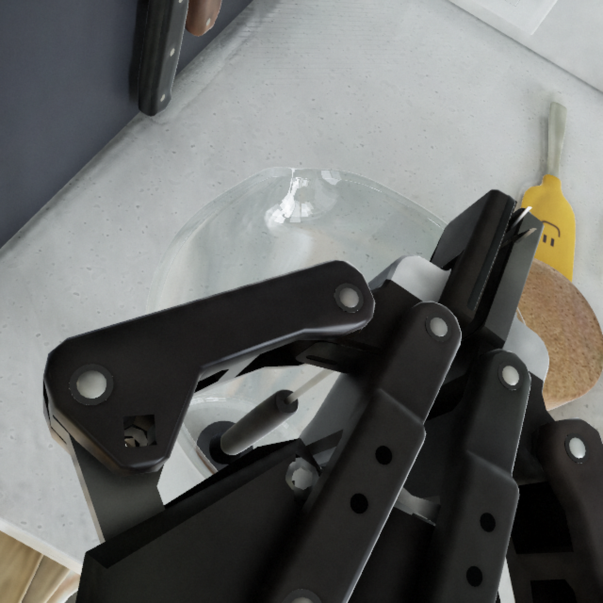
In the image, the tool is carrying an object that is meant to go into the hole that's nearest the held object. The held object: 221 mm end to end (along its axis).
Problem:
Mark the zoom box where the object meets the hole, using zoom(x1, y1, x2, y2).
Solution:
zoom(180, 400, 280, 500)
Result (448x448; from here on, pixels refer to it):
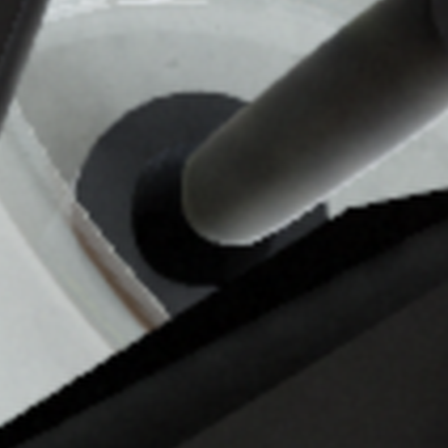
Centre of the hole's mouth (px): (203, 214)
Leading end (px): (227, 195)
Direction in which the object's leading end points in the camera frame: [-0.39, 0.41, 0.83]
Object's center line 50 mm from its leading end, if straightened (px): (335, 41)
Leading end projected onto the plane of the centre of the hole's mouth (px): (221, 203)
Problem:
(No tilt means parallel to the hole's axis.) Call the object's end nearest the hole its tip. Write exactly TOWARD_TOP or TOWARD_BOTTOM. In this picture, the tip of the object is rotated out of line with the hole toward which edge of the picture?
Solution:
TOWARD_TOP
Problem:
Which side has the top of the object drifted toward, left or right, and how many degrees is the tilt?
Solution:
Right, 5°
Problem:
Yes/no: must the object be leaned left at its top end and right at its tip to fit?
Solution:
yes
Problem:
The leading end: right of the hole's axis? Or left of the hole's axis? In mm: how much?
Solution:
Right, 2.0 mm
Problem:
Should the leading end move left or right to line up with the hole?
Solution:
Left
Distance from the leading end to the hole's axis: 2.5 mm
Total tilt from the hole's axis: 7 degrees
